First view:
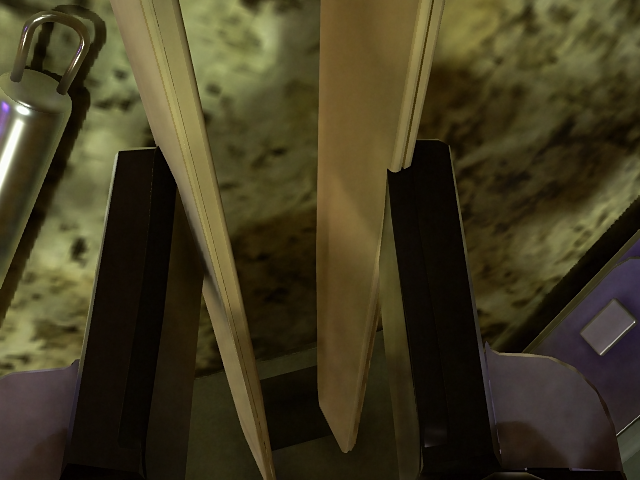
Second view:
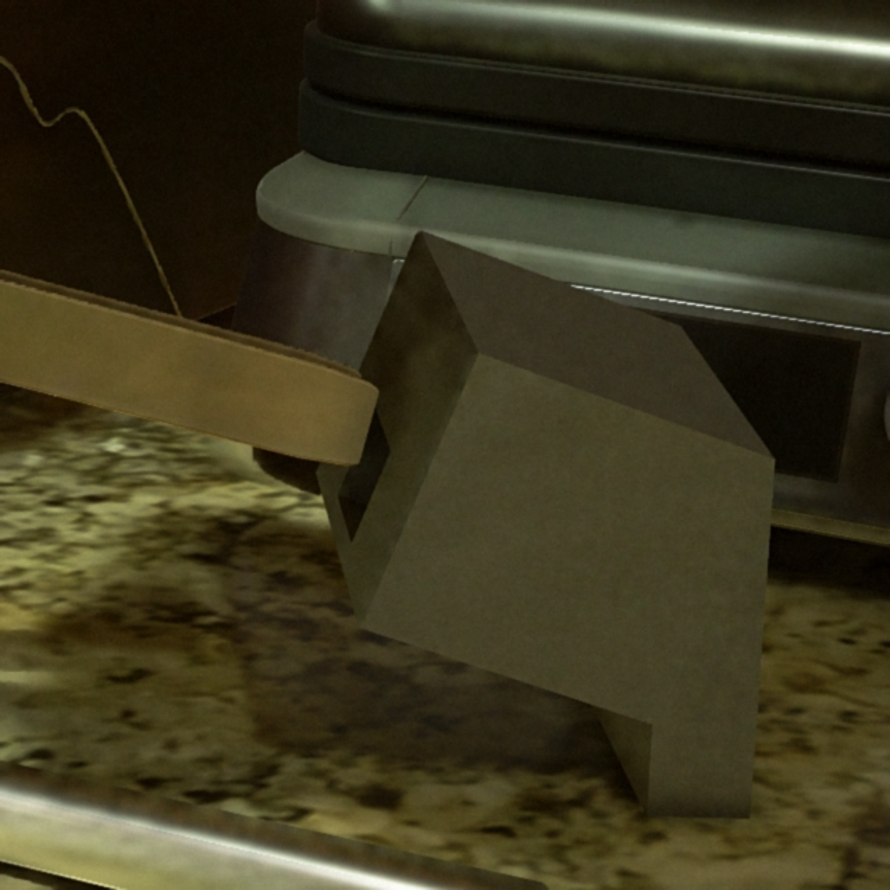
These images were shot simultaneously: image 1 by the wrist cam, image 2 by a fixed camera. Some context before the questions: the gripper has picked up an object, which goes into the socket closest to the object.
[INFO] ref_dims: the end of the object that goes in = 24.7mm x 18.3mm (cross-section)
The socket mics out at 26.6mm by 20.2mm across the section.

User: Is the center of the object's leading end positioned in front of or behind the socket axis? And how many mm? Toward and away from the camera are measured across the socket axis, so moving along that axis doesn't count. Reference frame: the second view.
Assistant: In front, 5 mm

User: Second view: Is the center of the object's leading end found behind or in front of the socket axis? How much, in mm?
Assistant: In front, 5 mm

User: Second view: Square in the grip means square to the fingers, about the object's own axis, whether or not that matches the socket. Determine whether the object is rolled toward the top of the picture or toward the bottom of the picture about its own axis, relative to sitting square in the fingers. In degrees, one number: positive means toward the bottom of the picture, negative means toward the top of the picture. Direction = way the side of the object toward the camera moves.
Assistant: -25

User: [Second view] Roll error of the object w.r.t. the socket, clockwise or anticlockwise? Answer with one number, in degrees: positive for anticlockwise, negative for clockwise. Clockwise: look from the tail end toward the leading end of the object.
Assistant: 11

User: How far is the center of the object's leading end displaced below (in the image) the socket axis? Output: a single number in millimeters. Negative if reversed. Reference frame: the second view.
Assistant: -10

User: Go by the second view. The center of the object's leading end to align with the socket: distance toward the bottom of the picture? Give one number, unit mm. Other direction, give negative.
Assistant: 10

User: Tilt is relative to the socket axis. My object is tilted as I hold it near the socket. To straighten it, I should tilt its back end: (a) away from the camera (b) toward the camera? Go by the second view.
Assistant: b

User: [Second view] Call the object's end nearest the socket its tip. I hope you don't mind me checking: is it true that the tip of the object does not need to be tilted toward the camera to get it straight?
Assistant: Yes

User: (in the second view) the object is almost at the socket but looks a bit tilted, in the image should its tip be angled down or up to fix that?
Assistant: its tip should be angled down.

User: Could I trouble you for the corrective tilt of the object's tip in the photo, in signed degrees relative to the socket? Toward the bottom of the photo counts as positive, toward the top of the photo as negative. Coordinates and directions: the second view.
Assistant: +4°
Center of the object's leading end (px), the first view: [298, 444]
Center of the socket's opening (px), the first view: [294, 407]
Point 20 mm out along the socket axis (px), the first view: [293, 391]
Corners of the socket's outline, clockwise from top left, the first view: [241, 385], [330, 361], [349, 429], [257, 455]
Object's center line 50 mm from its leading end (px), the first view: [294, 387]
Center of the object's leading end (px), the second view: [359, 418]
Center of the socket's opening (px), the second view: [363, 473]
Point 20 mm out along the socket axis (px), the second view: [268, 441]
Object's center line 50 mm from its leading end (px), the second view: [110, 353]
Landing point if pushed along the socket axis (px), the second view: [385, 427]
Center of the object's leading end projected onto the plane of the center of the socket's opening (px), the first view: [298, 447]
